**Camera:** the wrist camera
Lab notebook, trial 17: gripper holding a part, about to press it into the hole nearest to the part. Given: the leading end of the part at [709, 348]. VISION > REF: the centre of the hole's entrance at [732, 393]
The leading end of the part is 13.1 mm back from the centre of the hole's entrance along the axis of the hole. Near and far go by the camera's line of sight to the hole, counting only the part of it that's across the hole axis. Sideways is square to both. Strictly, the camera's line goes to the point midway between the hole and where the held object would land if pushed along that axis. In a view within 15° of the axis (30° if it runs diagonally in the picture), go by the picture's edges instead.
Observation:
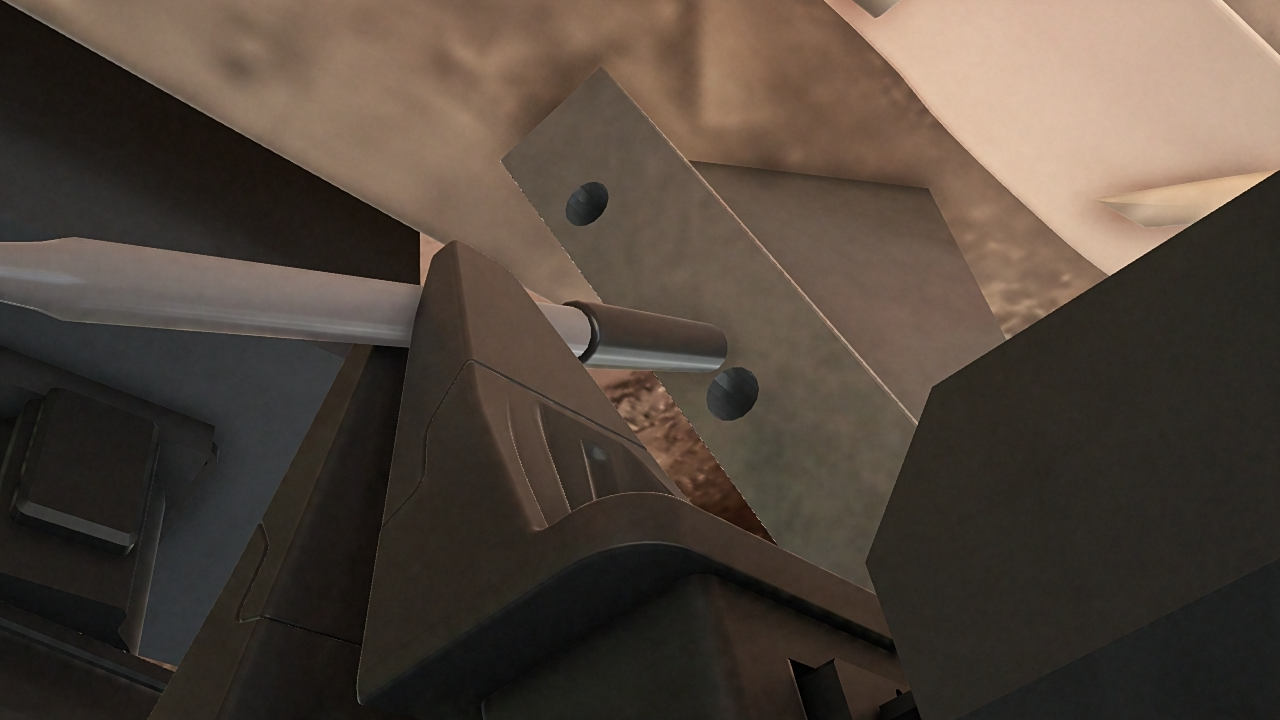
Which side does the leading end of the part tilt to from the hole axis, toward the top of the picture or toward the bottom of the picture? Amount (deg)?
16° up
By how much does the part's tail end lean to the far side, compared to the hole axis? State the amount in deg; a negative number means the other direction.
-13
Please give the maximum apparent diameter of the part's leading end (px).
49
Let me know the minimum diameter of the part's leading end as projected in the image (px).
43
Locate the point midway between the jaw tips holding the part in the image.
[441, 277]
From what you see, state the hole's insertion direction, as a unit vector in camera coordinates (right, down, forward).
[0.49, 0.39, 0.78]
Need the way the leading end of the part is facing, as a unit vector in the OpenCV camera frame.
[0.51, 0.04, 0.86]
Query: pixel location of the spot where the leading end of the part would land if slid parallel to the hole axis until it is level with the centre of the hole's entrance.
[742, 377]
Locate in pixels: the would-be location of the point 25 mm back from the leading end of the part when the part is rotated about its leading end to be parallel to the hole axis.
[638, 284]
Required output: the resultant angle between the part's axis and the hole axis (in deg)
21
